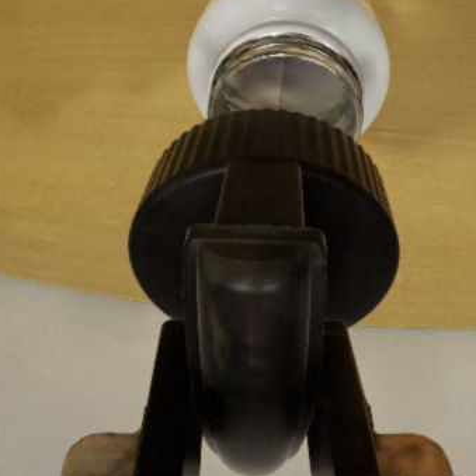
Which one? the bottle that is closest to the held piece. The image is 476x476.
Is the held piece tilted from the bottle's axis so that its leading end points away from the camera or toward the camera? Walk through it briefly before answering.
Leading end at (266, 214)
50 mm back along its center line: (256, 371)
If it were straight, that would be at (242, 378)
The difference has a component of 8.0 px toward the camera
At about 1.86 px/mm, that's 8.0 / 1.86 = 4.3 mm
Its back end leans asin(4.3 / 50) = 5° that way, so its leading end points away from the camera
Answer: Away
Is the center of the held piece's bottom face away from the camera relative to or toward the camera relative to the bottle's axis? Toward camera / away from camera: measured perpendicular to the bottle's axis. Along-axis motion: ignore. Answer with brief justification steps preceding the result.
Leading end at (266, 214), bottle at (283, 124)
Gap along the axis ≈ 50.4 mm
Pushed straight on, it lands at (278, 116)
Its miss has a component of 6.9 px toward the camera
Scale that way ≈ 2.24 px/mm
Offset = 6.9 / 2.24 = 3.1 mm
Answer: Toward
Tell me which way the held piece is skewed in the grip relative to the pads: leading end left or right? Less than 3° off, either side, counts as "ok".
Right
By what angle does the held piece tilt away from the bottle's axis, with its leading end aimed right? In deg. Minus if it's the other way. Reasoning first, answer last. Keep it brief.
Leading end at (266, 214)
50 mm back along its center line: (256, 371)
If it were straight, that would be at (242, 378)
The difference has a component of 13.2 px right
At about 4.78 px/mm, that's 13.2 / 4.78 = 2.8 mm
Its back end leans asin(2.8 / 50) = 3° that way, so its leading end points left
Answer: -3
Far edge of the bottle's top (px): (276, 182)
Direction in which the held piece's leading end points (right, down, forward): [0.08, -0.57, 0.82]
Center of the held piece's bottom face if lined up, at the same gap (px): (272, 222)
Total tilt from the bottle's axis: 6°
